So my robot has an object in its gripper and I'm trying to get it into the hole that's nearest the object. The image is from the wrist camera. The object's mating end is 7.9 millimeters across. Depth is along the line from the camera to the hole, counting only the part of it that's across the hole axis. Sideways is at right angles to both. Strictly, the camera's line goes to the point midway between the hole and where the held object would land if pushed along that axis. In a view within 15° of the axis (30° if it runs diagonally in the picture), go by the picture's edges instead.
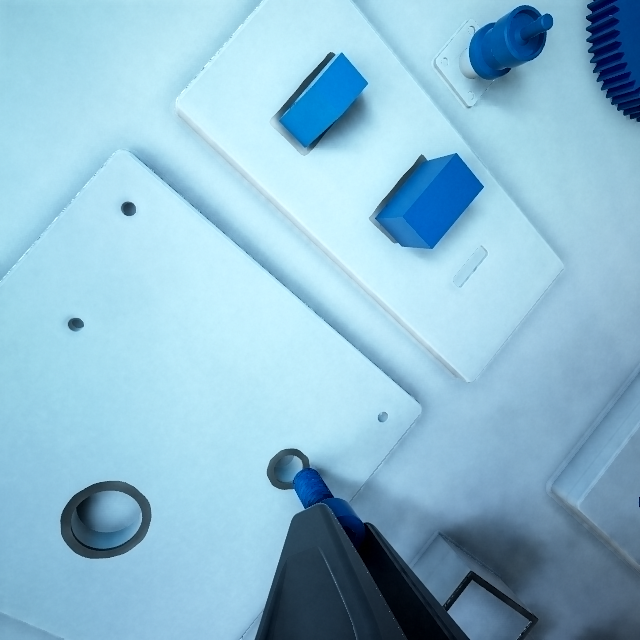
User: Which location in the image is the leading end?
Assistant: (305, 480)
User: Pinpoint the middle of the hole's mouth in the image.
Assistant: (288, 469)
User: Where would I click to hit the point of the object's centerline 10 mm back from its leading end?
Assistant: (316, 498)
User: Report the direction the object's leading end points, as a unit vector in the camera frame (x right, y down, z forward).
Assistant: [-0.32, -0.17, 0.93]
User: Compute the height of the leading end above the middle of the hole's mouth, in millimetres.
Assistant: 4.8 mm
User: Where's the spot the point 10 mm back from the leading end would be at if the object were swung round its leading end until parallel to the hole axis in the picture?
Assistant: (316, 499)
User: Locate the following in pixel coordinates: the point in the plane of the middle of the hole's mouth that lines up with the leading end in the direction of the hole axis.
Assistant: (301, 471)
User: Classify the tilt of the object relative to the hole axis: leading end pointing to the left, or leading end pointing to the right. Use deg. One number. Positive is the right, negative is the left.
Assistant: -1
